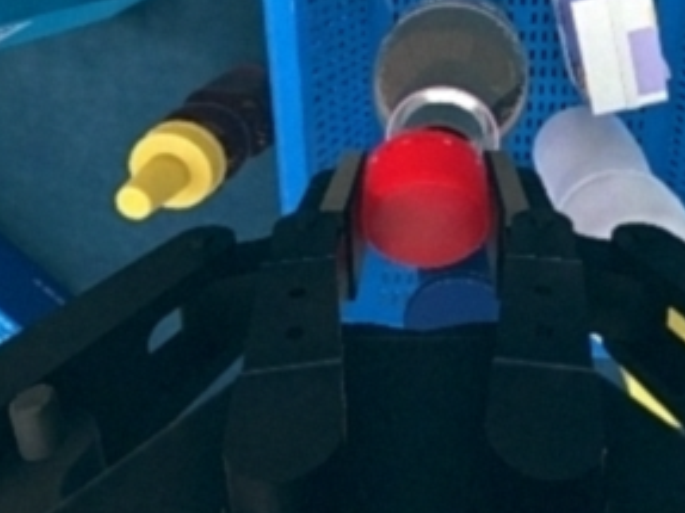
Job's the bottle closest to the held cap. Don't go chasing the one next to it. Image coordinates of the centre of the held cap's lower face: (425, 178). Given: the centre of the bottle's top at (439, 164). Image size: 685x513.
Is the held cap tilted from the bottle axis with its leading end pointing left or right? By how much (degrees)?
7° left
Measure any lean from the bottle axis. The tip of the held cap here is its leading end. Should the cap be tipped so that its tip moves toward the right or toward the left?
Its tip should move toward the right.
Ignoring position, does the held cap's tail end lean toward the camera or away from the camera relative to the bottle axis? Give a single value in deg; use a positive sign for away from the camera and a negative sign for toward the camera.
14
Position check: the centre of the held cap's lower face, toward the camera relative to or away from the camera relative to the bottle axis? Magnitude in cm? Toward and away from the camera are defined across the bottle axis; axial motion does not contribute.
0.06 cm away
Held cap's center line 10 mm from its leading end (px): (425, 206)
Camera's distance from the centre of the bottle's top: 16.0 cm
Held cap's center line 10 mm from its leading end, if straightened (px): (422, 196)
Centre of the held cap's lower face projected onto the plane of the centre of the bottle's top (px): (428, 164)
